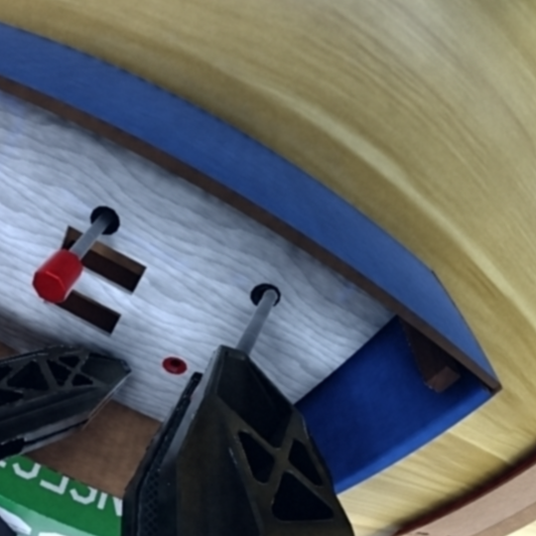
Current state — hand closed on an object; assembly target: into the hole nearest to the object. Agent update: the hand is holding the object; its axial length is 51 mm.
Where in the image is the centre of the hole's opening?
(265, 296)
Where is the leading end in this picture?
(272, 291)
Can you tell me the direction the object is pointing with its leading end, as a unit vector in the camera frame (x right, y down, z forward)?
[0.37, -0.49, 0.79]
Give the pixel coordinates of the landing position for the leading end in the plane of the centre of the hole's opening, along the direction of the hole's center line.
(272, 280)
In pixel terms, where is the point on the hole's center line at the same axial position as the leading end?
(265, 307)
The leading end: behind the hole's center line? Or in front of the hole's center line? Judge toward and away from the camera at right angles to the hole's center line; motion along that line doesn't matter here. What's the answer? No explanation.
In front
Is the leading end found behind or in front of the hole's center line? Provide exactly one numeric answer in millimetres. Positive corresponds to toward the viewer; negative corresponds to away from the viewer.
6
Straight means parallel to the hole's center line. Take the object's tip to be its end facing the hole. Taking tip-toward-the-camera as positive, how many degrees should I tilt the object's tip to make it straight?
7.0 degrees
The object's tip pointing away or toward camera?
away
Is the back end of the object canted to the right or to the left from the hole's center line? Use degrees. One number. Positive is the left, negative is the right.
14.3
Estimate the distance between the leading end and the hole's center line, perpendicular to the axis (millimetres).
7 mm
